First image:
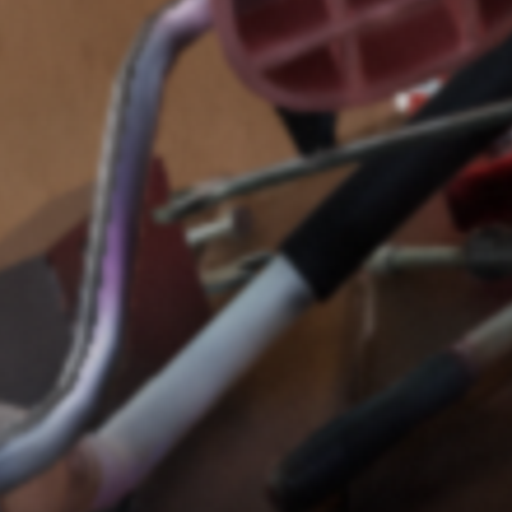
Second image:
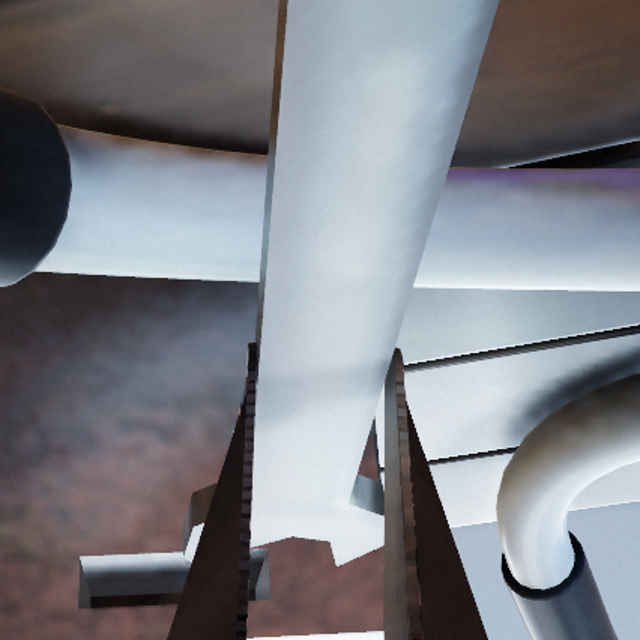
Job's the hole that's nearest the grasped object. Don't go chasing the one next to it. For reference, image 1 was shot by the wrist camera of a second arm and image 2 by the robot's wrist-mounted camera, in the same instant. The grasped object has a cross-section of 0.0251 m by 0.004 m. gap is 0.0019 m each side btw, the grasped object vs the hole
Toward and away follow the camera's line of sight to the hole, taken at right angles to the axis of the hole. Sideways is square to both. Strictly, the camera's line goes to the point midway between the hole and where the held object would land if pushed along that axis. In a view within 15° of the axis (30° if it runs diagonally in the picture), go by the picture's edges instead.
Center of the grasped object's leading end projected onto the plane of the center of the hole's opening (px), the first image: (79, 240)
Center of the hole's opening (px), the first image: (103, 238)
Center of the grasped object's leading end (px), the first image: (161, 208)
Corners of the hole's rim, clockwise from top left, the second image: (79, 556), (267, 548), (270, 599), (78, 609)
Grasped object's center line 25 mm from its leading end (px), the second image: (297, 487)
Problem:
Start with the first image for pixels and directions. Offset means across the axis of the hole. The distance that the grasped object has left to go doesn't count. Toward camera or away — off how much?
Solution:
14.2 mm toward the camera.
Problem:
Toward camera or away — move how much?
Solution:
14.2 mm away from the camera.
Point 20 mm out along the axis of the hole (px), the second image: (175, 546)
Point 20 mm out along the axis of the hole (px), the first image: (152, 219)
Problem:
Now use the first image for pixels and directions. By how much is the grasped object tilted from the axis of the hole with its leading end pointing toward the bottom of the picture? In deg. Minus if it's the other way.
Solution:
-3.0
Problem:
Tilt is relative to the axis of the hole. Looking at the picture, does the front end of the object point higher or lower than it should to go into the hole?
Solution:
higher
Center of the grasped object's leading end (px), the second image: (282, 554)
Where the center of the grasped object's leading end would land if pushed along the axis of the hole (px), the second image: (264, 606)
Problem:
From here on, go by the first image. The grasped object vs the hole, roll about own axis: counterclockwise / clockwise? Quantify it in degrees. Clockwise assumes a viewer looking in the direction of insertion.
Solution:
0.4° counterclockwise
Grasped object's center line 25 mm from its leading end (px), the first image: (228, 188)
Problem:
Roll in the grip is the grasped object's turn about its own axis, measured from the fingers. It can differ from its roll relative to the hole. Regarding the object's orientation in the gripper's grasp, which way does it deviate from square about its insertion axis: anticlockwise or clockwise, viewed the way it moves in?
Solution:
Anticlockwise
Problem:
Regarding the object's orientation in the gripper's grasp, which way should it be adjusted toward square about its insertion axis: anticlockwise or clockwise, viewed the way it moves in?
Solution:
Clockwise
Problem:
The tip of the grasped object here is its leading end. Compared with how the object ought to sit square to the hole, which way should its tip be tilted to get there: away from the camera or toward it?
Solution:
Away from the camera
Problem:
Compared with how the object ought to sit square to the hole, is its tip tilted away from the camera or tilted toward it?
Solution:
Toward it
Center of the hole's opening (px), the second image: (174, 578)
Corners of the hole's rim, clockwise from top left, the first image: (79, 244), (119, 209), (127, 232), (87, 267)
